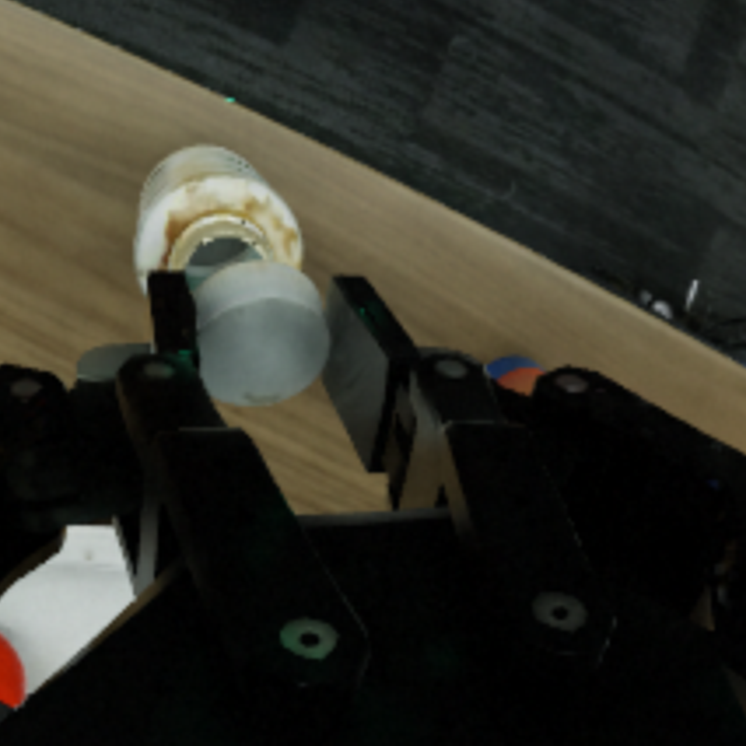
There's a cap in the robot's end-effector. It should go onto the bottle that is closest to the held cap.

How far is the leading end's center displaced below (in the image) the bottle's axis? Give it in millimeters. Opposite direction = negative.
-0.6
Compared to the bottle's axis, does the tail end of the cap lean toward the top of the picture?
No
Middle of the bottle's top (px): (225, 278)
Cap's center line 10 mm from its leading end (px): (260, 351)
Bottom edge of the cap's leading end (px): (245, 369)
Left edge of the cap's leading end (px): (181, 319)
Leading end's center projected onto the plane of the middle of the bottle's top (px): (238, 276)
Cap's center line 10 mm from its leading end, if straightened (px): (257, 333)
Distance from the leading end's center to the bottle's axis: 2.9 mm
